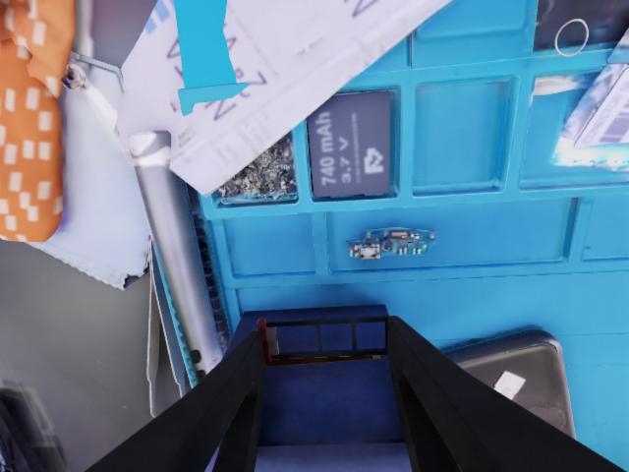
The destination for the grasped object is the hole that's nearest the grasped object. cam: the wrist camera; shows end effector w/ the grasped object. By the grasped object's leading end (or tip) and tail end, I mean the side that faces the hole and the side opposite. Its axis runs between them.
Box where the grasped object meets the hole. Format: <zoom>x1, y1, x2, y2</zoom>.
<zoom>220, 220, 470, 470</zoom>
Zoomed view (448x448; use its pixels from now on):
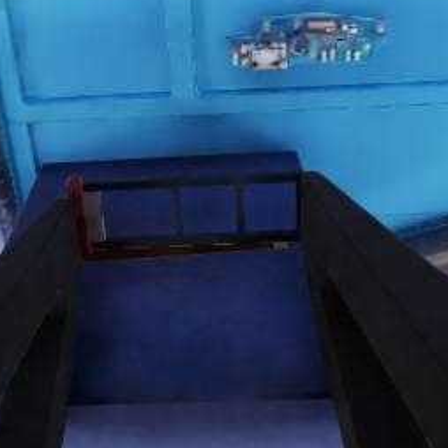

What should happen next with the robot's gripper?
Shift the grasped object 3.3 mm left and 12.1 mm away from the camera. Then slide it straight in.
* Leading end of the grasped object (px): x=190, y=251
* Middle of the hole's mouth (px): x=173, y=252
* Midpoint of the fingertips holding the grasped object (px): x=187, y=210
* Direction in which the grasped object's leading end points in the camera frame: [0.07, 0.95, 0.31]
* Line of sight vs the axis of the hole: 49°
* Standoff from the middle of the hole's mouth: 10.7 mm
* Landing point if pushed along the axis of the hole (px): x=194, y=297
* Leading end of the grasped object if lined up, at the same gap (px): x=169, y=210
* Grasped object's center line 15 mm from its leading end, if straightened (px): x=184, y=180
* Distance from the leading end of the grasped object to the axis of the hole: 12.5 mm
